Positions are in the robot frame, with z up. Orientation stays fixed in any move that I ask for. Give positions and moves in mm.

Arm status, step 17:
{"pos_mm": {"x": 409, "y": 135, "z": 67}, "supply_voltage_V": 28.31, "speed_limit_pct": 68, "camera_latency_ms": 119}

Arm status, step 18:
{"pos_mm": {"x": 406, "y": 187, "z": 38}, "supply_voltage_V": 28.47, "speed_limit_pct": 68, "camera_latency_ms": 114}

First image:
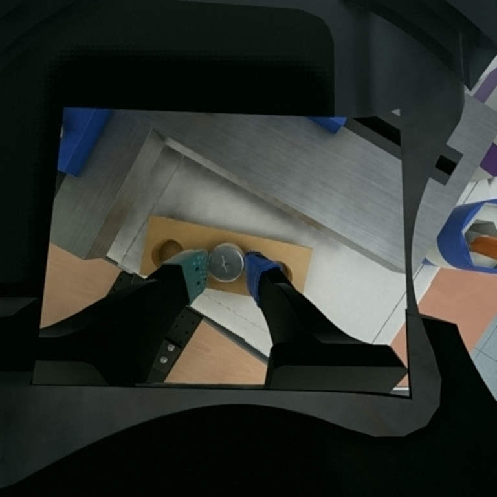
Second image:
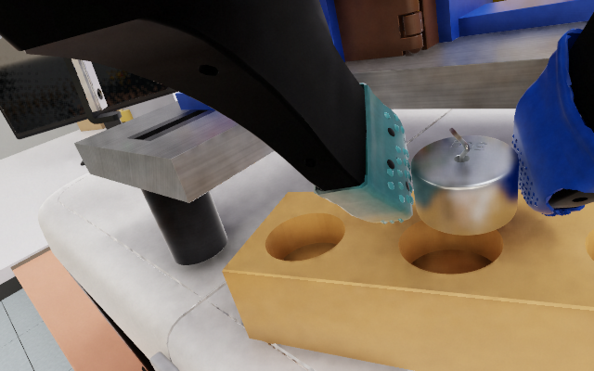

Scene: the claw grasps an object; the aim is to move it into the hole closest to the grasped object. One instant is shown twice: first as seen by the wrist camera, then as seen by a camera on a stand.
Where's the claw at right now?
{"x": 406, "y": 187, "z": 38}
